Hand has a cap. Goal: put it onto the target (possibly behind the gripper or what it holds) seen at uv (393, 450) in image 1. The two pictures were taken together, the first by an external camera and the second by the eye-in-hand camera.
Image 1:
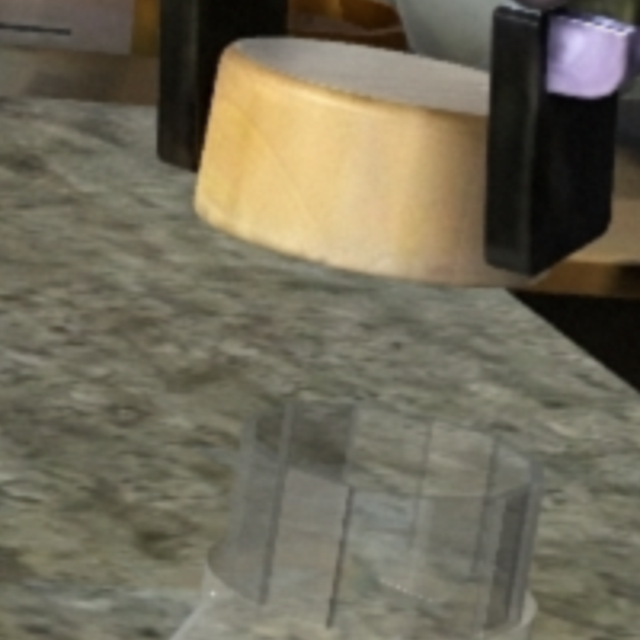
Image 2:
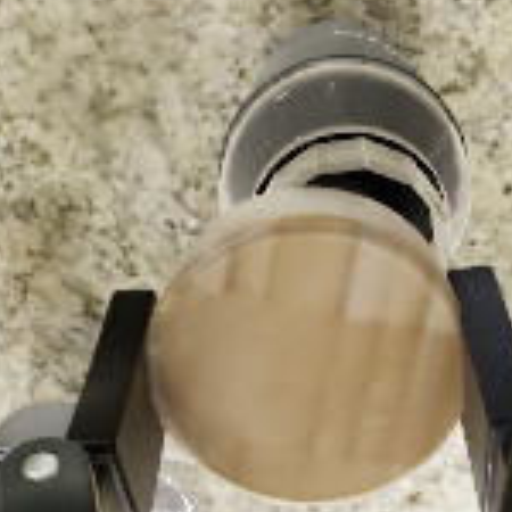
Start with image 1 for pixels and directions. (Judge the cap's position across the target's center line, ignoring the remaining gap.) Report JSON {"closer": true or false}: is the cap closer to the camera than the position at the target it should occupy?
{"closer": false}

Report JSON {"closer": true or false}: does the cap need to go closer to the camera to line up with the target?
{"closer": true}

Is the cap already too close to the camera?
No

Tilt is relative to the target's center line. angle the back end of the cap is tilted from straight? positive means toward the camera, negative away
-2.9°

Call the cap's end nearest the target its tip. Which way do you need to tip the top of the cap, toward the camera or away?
toward

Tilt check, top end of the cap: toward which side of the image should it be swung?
Left

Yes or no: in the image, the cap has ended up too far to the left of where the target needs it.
Yes

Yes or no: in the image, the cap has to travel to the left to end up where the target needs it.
No
